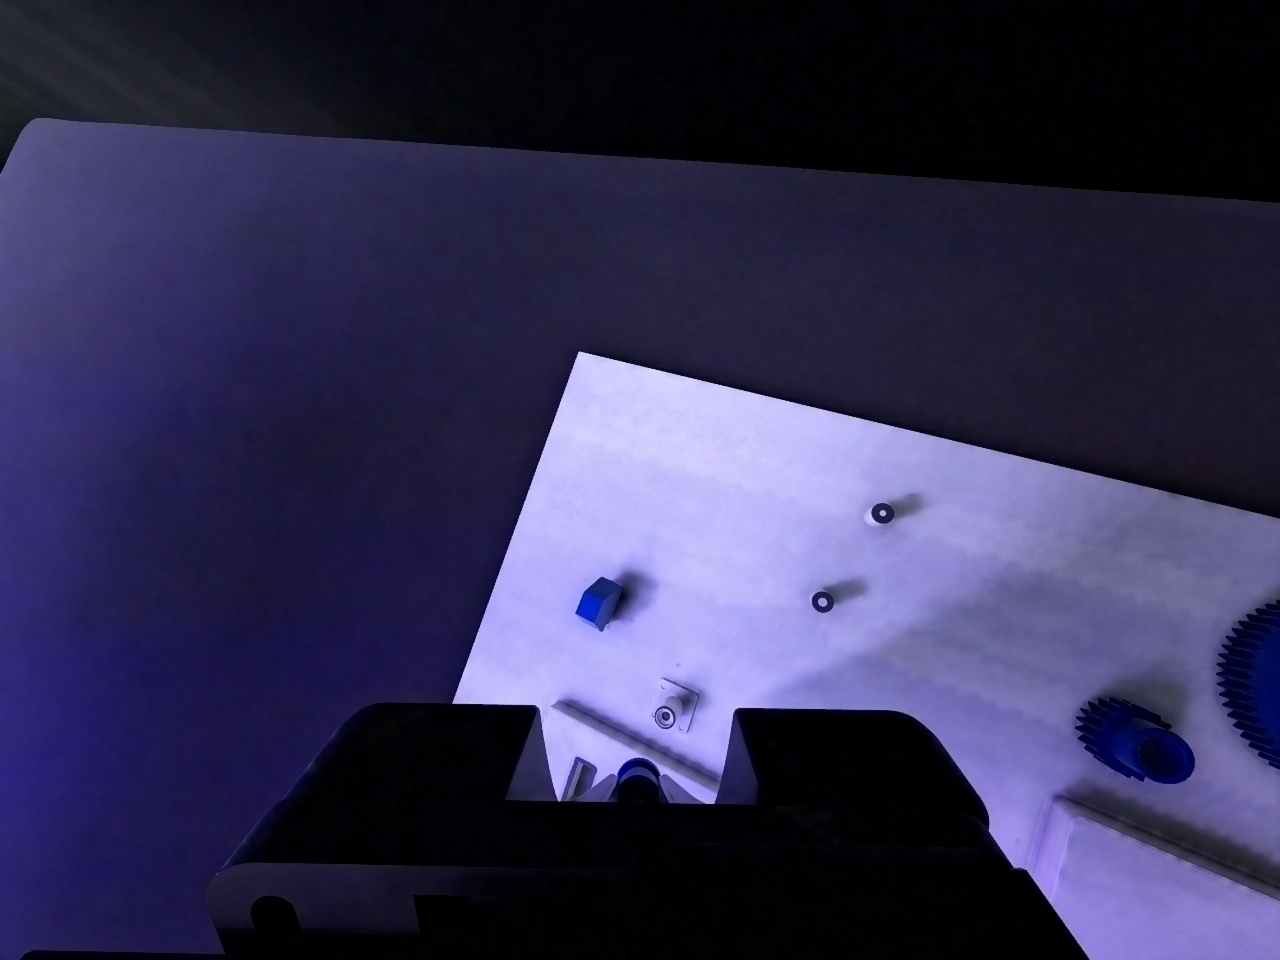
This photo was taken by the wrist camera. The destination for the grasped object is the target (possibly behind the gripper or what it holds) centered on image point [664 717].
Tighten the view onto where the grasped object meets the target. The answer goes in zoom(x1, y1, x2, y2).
zoom(570, 660, 750, 840)
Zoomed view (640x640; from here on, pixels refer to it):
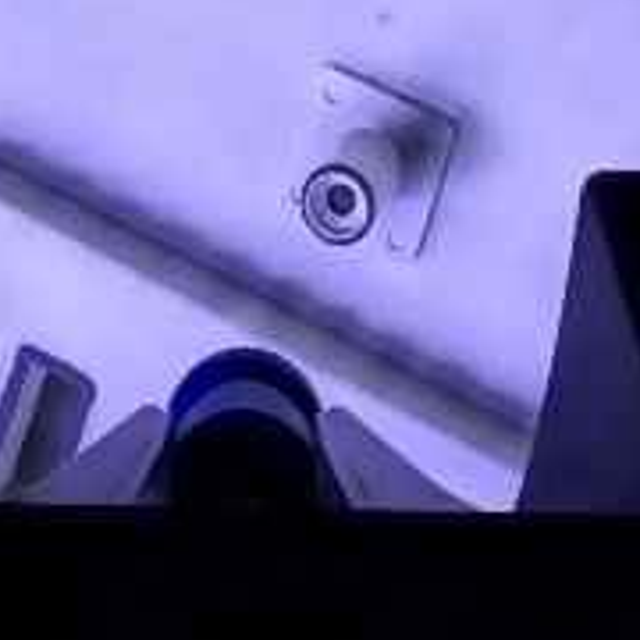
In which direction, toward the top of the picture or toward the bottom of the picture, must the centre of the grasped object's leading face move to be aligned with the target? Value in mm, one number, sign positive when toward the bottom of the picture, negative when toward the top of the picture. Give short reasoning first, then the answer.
Leading end at x=245, y=436, target at x=336, y=206
Gap along the axis ≈ 37.0 mm
Pushed straight on, it lands at x=339, y=284
Its miss has a component of 78.6 px toward the bottom of the picture
Scale that way ≈ 9.76 px/mm
Offset = 78.6 / 9.76 = 8.1 mm
Answer: -8.1
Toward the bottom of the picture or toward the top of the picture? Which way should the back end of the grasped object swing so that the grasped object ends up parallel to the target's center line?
Down
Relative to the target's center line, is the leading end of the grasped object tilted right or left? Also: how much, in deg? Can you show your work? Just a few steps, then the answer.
Leading end at x=245, y=436
10 mm back along its center line: x=245, y=481
If it were straight, that would be at x=211, y=489
The difference has a component of 32.9 px right
At about 11.65 px/mm, that's 32.9 / 11.65 = 2.8 mm
Its back end leans asin(2.8 / 10) = 16° that way, so its leading end points left
Answer: 16° left
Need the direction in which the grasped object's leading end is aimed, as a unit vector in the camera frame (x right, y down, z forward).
[-0.01, 0.24, 0.97]
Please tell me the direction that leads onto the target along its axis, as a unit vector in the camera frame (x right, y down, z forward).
[0.28, 0.16, 0.95]
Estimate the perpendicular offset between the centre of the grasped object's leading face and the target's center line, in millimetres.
8.1
